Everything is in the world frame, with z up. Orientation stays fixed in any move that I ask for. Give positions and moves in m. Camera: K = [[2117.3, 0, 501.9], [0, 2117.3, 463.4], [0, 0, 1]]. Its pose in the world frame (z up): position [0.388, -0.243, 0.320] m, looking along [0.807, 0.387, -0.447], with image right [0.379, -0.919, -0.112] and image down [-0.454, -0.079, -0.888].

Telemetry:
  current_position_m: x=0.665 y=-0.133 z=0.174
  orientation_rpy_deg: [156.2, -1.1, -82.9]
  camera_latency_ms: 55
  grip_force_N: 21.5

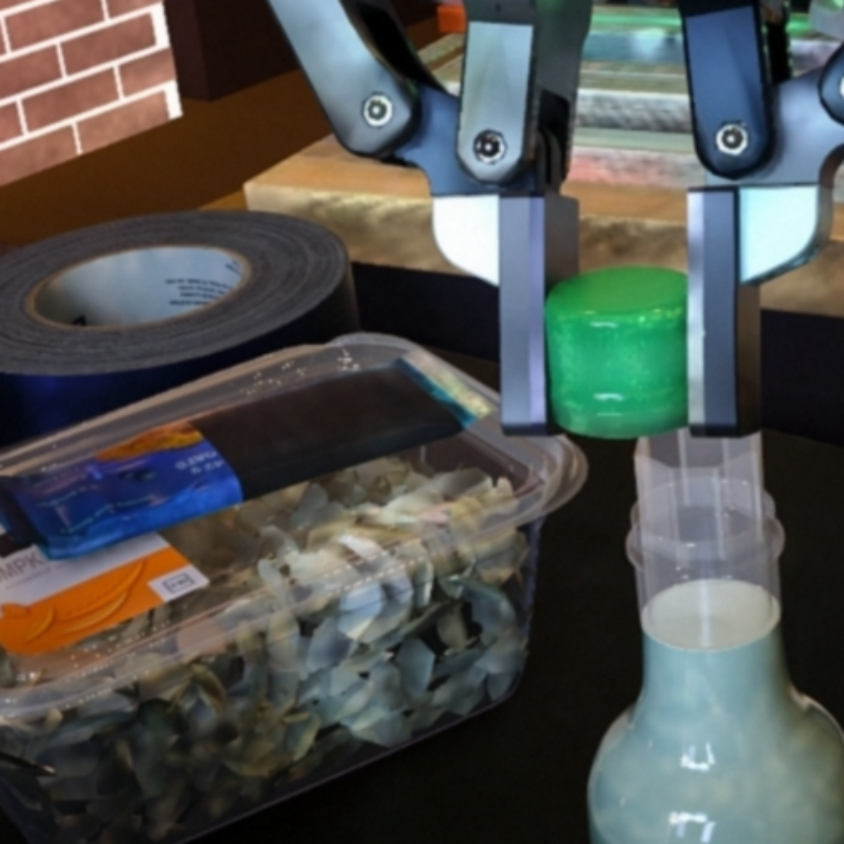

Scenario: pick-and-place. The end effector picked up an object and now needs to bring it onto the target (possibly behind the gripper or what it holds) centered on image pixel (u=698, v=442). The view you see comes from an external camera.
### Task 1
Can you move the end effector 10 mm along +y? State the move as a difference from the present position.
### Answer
x=0.000 y=0.010 z=0.000
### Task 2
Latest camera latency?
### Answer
55 ms
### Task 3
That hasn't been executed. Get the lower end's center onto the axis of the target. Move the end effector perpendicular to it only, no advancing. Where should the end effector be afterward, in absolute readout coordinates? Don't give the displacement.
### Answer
x=0.670 y=-0.142 z=0.174
